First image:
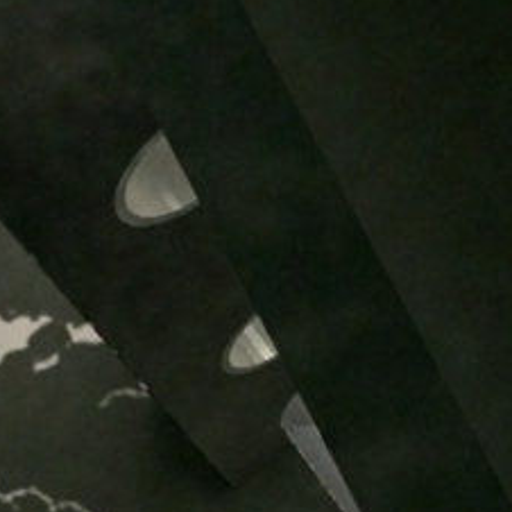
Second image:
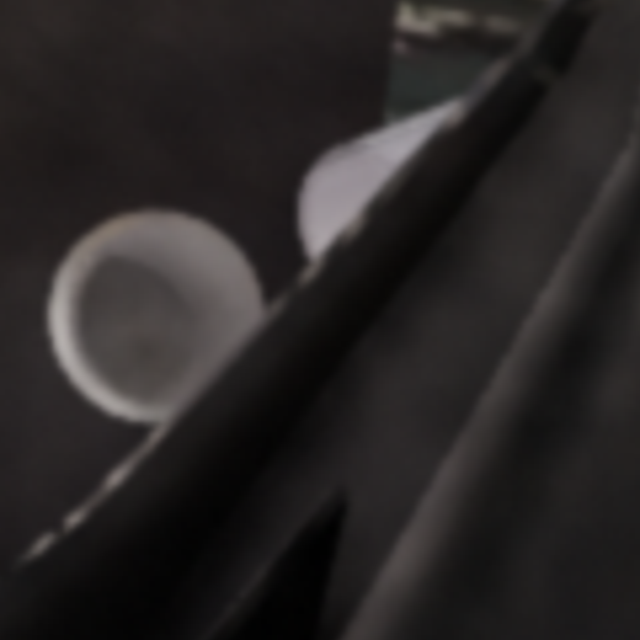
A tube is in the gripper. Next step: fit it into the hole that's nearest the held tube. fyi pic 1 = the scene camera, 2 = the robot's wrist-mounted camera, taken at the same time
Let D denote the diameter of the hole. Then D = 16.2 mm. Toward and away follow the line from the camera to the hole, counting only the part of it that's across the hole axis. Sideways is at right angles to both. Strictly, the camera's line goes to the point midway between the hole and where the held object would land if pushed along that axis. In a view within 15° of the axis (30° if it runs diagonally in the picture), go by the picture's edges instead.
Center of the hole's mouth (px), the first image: [190, 161]
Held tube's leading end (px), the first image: [333, 391]
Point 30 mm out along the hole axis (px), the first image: [369, 378]
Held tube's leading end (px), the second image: [370, 220]
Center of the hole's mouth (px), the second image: [163, 314]
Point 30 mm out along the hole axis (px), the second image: [341, 234]
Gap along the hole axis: 28.1 mm
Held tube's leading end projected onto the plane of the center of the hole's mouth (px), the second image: [204, 294]
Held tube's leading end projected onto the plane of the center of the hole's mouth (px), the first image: [171, 190]
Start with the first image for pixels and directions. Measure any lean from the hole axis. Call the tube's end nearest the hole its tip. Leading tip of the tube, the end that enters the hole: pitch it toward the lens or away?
Toward the lens
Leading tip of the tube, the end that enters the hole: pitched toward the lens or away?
Away
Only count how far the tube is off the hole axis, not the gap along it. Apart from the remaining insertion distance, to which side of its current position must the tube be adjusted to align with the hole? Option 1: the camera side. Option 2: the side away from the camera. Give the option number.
1
